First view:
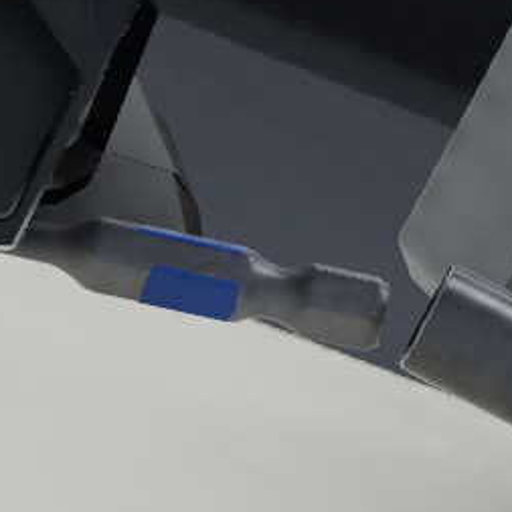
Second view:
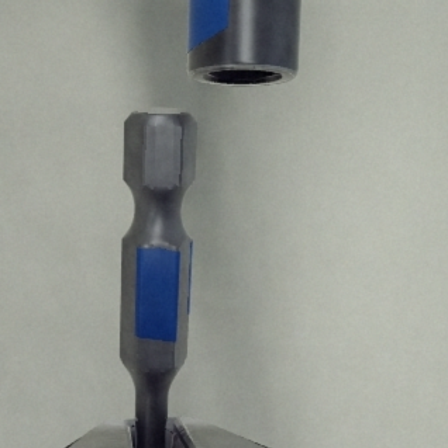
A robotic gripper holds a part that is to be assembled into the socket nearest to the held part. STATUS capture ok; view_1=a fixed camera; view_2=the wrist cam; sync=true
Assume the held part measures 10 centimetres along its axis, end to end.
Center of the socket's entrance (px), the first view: (425, 314)
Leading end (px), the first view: (383, 316)
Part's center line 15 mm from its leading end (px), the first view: (215, 280)
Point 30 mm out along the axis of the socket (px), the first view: (116, 154)
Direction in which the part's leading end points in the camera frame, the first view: [0.97, 0.21, 0.10]
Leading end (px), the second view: (161, 110)
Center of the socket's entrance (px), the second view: (242, 77)
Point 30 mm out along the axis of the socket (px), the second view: (230, 394)
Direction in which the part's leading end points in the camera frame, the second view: [0.01, -0.94, -0.34]
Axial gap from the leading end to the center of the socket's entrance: 2.9 mm
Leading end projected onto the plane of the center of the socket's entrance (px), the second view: (162, 79)
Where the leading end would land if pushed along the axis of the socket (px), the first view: (413, 332)
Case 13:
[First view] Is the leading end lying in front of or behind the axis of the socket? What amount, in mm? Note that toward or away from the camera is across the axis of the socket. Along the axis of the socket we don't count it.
7.5 mm behind
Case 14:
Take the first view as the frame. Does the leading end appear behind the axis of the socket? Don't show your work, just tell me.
Yes
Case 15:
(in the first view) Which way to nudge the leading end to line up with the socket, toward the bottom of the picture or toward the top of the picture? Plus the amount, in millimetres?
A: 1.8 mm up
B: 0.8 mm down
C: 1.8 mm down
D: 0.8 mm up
A
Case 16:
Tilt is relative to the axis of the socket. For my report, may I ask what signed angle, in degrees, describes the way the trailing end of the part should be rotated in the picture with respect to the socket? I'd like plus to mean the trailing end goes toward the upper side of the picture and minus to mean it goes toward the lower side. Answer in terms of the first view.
+15°
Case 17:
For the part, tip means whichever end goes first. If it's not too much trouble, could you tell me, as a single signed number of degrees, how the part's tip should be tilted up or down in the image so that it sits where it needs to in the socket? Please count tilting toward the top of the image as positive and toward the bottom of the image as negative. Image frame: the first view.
-15°
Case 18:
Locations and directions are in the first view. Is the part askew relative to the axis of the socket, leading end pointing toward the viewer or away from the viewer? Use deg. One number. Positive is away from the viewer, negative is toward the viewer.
0
